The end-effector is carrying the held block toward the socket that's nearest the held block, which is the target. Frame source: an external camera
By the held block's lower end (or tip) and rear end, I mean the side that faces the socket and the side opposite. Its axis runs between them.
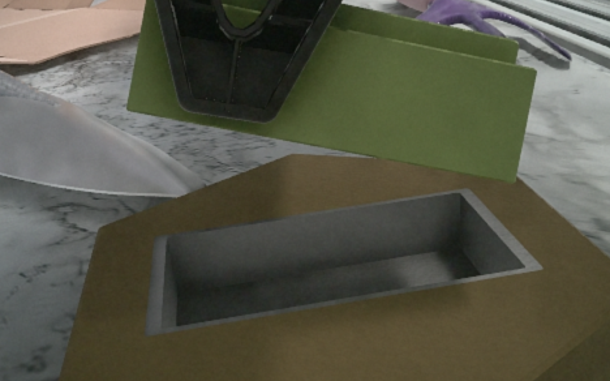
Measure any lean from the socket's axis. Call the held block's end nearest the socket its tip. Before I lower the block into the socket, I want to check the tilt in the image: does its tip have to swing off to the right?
Yes
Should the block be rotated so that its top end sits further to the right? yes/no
no
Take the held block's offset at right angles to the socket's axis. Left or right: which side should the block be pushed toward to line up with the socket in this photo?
right
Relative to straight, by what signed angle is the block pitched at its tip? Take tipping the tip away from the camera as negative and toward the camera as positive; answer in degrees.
+20.2°
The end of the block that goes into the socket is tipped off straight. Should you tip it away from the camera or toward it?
away
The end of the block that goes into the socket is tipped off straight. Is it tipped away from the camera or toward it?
toward
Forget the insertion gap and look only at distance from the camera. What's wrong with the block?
Too close to the camera.
